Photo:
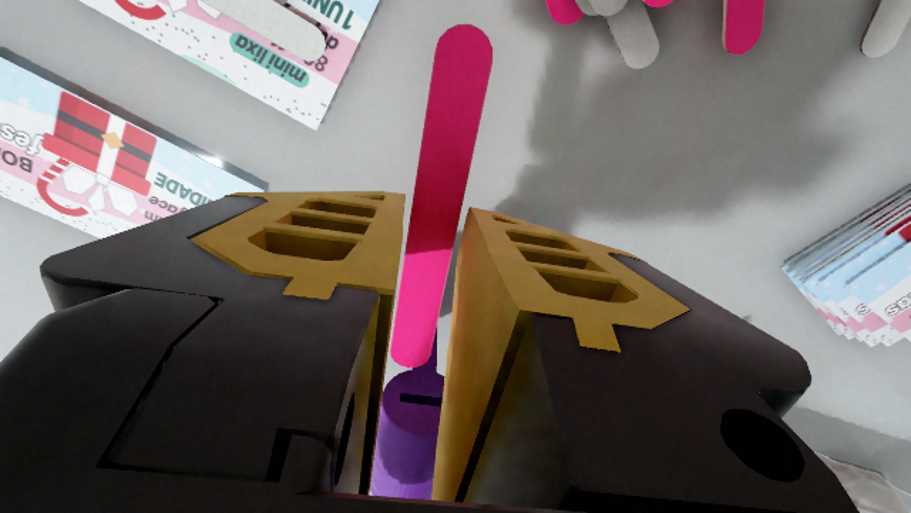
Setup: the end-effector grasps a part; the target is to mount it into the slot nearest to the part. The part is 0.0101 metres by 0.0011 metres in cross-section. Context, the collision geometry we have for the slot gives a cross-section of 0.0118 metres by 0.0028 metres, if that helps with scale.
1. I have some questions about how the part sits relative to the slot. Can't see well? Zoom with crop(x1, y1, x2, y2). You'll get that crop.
crop(320, 250, 500, 430)
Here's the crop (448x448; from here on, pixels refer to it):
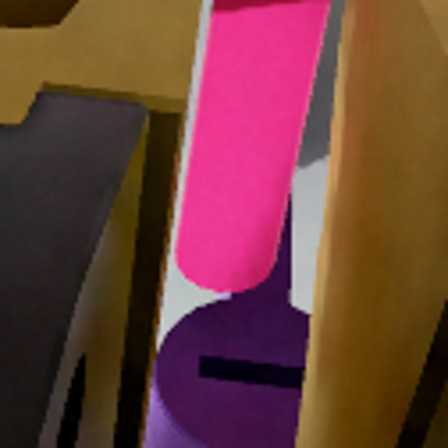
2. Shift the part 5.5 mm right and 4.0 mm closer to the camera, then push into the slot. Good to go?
Yes. It's already straight, so go ahead.
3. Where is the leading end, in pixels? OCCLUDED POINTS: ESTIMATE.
(218, 288)
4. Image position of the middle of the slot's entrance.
(255, 373)
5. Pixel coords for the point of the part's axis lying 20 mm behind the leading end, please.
(245, 139)
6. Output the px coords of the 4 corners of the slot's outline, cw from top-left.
(200, 355), (312, 369), (312, 391), (197, 377)
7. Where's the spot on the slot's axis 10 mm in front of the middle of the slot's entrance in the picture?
(271, 308)
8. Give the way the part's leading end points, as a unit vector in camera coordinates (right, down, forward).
[-0.18, 0.82, 0.54]
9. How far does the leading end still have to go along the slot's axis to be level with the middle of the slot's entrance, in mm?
6.9 mm
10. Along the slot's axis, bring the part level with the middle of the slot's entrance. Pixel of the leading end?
(210, 332)
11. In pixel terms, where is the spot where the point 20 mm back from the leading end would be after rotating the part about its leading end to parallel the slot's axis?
(246, 143)
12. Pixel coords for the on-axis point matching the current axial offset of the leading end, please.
(266, 329)
